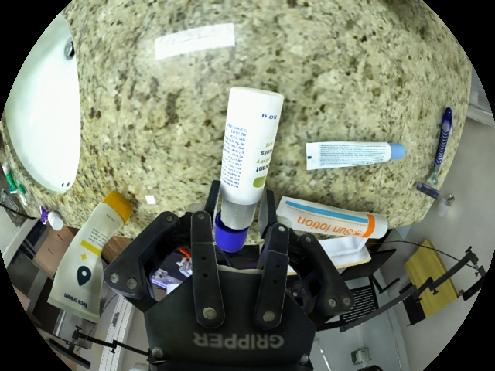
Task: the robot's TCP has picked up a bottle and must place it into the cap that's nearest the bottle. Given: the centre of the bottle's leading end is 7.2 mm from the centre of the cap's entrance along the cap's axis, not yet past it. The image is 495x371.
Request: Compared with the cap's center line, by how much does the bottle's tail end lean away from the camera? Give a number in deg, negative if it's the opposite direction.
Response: -1
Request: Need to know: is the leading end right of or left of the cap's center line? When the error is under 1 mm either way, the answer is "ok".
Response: right
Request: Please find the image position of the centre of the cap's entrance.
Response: x=233, y=219
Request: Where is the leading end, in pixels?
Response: x=236, y=217
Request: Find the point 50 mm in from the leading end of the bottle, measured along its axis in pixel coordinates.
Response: x=243, y=174
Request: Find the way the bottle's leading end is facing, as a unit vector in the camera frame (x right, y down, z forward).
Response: [-0.15, 0.80, 0.58]
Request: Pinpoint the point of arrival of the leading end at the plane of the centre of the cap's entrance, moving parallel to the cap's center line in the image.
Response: x=236, y=221
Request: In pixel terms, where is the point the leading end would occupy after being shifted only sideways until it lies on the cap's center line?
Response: x=233, y=214
